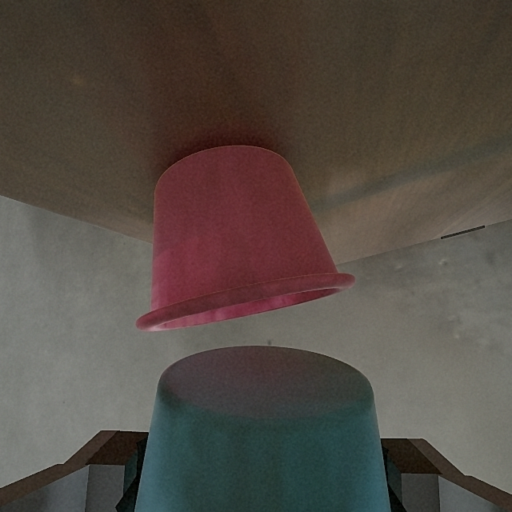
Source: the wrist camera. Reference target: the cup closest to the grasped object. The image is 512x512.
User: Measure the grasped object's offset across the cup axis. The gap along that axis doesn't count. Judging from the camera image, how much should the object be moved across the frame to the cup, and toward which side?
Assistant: 0.7 mm toward the left
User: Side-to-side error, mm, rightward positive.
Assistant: 0.7 mm
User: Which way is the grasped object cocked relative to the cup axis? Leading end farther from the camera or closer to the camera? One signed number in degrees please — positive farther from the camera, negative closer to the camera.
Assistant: -10
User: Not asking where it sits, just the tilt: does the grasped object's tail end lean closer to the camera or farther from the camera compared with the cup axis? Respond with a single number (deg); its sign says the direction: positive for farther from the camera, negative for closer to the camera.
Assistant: 10
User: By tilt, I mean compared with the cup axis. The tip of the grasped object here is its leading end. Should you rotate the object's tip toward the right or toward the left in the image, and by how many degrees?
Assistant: Toward the left, 13°
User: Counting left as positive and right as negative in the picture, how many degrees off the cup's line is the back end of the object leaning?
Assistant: 13°
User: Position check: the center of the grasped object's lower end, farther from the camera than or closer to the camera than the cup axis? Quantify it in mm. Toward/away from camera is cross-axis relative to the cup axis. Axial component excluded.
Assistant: Unclear from this view: somewhere between 15.0 mm closer and 8.0 mm farther. A closer look or another angle would help.
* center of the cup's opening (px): (250, 310)
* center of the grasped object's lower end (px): (264, 369)
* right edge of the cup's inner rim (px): (335, 292)
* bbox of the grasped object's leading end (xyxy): [158, 344, 372, 424]
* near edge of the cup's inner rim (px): (248, 302)
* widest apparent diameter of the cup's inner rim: 187 px
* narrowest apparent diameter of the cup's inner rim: 13 px
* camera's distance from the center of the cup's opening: 9.0 cm
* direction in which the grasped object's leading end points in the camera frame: [0.02, -1.00, 0.10]
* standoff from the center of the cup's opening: 17.5 mm
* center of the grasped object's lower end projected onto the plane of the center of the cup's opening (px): (251, 308)
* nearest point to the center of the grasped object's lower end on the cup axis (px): (261, 364)
